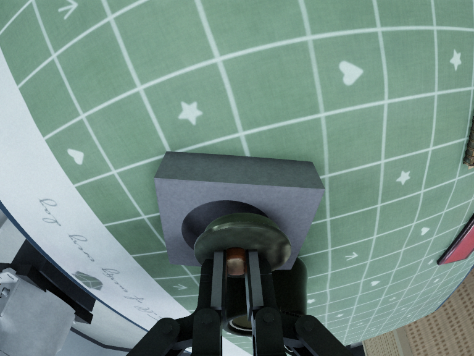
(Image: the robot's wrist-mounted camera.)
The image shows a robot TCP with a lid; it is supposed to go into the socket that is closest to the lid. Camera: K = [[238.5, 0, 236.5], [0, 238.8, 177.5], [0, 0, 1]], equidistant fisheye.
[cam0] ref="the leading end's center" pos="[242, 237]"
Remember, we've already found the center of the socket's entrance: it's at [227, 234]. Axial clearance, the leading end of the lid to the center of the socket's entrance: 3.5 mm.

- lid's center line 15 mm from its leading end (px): [242, 257]
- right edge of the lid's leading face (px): [280, 237]
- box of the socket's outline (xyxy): [181, 200, 273, 260]
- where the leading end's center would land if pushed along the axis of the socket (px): [242, 233]
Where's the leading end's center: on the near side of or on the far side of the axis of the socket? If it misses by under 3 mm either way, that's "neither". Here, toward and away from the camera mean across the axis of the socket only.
neither
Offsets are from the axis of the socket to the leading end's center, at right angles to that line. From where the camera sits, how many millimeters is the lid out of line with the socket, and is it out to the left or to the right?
10 mm, to the right
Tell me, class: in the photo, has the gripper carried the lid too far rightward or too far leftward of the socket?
It has carried it too far rightward.
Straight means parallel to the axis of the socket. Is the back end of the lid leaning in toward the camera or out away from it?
away
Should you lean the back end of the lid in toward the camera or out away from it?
toward
